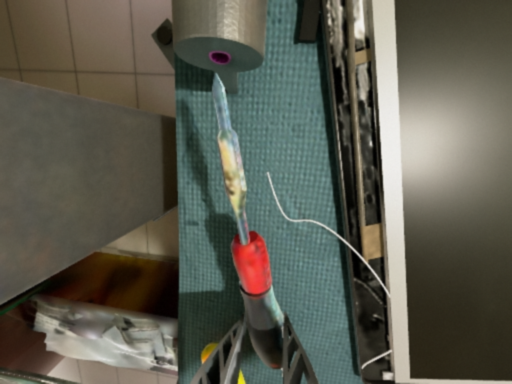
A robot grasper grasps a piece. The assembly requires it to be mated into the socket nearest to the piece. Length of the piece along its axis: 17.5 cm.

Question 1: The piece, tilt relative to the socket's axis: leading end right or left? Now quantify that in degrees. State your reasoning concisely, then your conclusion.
Leading end at (215, 73)
50 mm back along its center line: (244, 197)
If it were straight, that would be at (214, 204)
The difference has a component of 30.8 px right
At about 2.29 px/mm, that's 30.8 / 2.29 = 13.4 mm
Its back end leans asin(13.4 / 50) = 16° that way, so its leading end points left
Answer: left, 16 deg
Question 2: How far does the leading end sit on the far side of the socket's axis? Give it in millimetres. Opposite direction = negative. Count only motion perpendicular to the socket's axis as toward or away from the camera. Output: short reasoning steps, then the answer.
Leading end at (215, 73), socket at (220, 58)
Gap along the axis ≈ 4.4 mm
Pushed straight in, it lands at (215, 59)
Its miss has a component of 2.2 px farther from the camera
Scale that way ≈ 1.06 px/mm
Offset = 2.2 / 1.06 = 2.1 mm
Answer: 2.1
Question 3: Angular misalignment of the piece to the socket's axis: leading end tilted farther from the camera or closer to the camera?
closer
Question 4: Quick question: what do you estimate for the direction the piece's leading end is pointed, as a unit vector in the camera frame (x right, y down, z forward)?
[-0.19, -0.91, -0.37]
